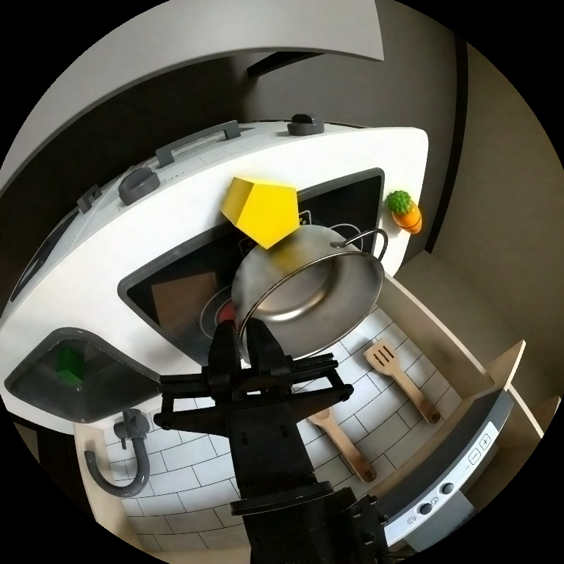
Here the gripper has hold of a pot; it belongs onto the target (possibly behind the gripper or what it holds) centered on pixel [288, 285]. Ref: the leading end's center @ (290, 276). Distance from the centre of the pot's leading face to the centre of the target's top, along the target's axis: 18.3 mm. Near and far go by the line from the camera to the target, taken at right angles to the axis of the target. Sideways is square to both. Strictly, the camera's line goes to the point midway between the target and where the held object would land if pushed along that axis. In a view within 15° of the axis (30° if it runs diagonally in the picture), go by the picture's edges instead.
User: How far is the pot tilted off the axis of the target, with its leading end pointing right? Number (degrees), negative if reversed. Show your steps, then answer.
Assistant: Leading end at (290, 276)
50 mm back along its center line: (318, 319)
If it were straight, that would be at (325, 316)
The difference has a component of 7.1 px left
At about 1.35 px/mm, that's 7.1 / 1.35 = 5.3 mm
Its rear end leans asin(5.3 / 50) = 6° that way, so its leading end points right
Answer: 6
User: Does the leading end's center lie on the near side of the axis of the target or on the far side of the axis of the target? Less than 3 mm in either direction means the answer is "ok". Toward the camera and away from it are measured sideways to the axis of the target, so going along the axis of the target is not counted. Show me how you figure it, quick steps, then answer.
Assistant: Leading end at (290, 276), target at (288, 285)
Gap along the axis ≈ 18.3 mm
Pushed straight on, it lands at (280, 264)
Its miss has a component of 21.1 px to the near side
Scale that way ≈ 0.64 px/mm
Offset = 21.1 / 0.64 = 33.0 mm
Answer: Near side
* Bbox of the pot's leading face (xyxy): [236, 226, 337, 313]
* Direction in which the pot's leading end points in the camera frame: [-0.38, -0.65, 0.66]
